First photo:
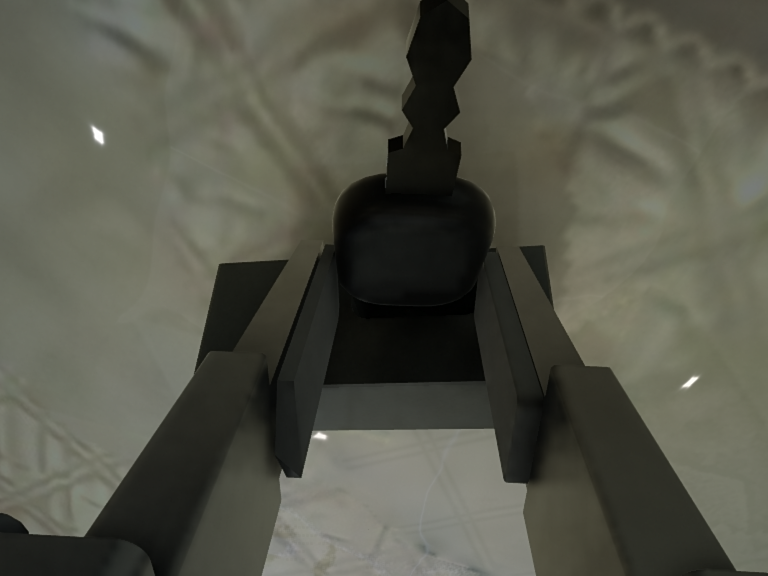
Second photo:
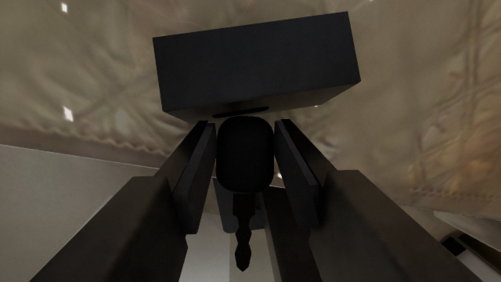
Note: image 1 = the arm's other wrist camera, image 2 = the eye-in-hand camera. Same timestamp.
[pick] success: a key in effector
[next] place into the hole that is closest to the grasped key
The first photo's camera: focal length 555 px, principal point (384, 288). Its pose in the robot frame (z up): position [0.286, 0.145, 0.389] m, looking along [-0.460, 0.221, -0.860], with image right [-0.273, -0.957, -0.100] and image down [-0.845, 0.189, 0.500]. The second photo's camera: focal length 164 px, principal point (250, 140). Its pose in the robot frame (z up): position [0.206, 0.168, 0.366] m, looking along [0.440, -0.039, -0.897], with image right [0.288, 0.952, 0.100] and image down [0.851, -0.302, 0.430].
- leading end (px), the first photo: (403, 291)
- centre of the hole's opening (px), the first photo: (415, 296)
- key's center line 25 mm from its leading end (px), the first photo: (413, 227)
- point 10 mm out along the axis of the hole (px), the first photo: (410, 270)
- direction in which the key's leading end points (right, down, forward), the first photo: [-0.04, 0.44, 0.90]
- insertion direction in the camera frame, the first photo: [0.14, 0.52, 0.84]
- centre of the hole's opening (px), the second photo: (240, 112)
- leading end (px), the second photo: (246, 116)
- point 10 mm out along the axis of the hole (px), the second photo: (243, 132)
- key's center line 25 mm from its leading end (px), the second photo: (244, 168)
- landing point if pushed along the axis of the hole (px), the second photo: (245, 111)
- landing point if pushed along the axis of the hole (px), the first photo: (404, 297)
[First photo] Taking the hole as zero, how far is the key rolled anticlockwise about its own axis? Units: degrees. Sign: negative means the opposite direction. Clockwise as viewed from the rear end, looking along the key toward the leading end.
0
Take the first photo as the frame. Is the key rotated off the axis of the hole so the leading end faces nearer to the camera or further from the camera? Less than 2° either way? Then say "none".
further
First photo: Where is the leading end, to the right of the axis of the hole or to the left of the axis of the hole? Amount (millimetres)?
2.3 mm left
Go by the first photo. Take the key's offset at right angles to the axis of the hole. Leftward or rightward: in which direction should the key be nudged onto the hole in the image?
Rightward
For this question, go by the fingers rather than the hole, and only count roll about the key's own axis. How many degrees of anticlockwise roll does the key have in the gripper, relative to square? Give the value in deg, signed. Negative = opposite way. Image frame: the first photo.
1
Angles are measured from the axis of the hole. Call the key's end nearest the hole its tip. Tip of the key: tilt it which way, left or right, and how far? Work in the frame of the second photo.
10° to the left
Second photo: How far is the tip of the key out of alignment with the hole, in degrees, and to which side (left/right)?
10 degrees, right
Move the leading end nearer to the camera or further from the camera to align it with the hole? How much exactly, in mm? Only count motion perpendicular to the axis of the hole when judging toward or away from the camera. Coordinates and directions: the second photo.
0.2 mm further
